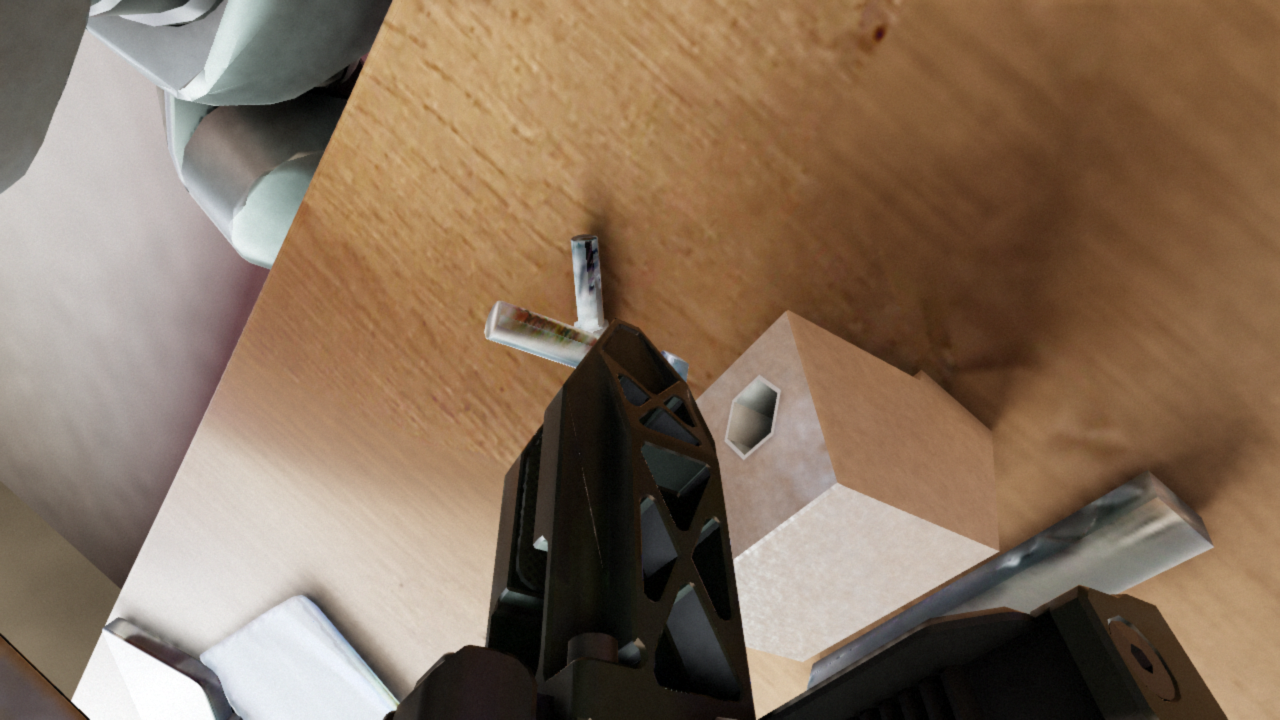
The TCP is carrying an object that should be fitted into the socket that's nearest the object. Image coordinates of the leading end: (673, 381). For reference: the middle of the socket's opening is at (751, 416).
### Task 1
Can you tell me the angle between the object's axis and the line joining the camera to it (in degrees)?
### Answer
58°
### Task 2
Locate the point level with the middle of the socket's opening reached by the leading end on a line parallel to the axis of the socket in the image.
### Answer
(747, 414)
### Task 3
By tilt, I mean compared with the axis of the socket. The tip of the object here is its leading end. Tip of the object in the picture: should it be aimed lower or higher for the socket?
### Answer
lower
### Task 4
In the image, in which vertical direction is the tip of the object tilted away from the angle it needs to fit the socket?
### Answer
Up
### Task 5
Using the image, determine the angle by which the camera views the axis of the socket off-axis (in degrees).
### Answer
56°
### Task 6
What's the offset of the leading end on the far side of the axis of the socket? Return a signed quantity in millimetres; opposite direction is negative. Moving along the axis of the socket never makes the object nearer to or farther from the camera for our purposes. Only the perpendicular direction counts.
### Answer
1.9
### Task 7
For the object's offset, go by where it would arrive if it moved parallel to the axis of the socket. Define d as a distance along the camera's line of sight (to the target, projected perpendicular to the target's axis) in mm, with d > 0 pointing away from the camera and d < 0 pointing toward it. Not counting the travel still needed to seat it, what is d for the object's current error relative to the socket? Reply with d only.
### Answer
1.9
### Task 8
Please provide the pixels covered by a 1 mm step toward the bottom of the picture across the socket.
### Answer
4.6
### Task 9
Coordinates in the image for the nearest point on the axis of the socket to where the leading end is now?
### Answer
(677, 383)
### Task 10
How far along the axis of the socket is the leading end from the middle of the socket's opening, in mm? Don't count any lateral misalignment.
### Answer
19.8 mm
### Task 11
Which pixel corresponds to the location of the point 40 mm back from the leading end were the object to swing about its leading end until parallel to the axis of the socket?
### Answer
(498, 303)
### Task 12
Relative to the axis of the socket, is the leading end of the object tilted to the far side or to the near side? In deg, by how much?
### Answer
far side, 5°
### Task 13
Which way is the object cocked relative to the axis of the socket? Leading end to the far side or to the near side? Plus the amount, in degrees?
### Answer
far side, 5°
